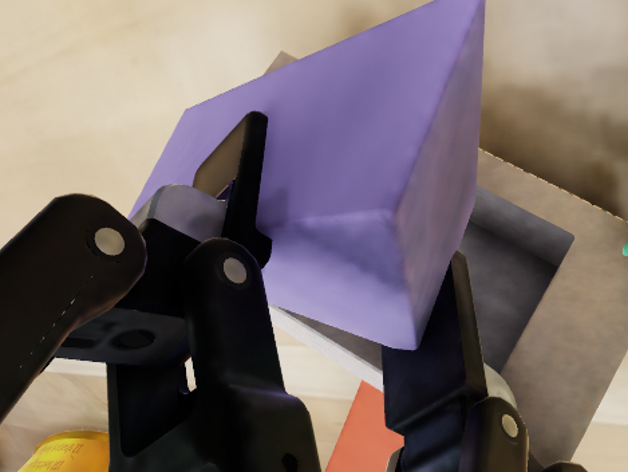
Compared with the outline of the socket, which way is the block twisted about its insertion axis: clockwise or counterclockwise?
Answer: It's twisted counterclockwise.
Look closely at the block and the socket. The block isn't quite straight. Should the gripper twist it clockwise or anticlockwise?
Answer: clockwise
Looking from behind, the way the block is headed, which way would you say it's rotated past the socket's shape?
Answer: Counterclockwise.
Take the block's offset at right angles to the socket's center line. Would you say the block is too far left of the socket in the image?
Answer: Yes
